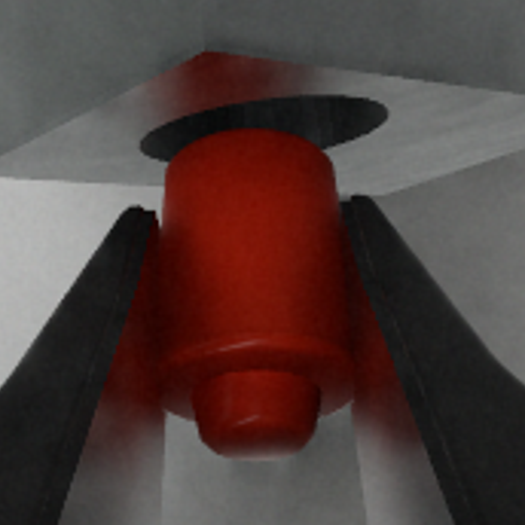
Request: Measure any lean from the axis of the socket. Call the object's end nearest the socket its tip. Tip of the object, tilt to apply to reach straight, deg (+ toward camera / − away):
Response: 22°
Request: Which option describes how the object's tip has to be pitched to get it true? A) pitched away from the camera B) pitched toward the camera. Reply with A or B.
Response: B
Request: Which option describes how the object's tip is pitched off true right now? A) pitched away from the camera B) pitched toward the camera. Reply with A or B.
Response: A
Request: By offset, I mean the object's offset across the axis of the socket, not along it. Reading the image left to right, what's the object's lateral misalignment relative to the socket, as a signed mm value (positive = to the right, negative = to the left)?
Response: -2 mm
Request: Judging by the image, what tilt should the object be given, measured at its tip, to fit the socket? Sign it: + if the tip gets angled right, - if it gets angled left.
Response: -5°
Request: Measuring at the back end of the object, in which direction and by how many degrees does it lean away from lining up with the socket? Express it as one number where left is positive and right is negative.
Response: +5°
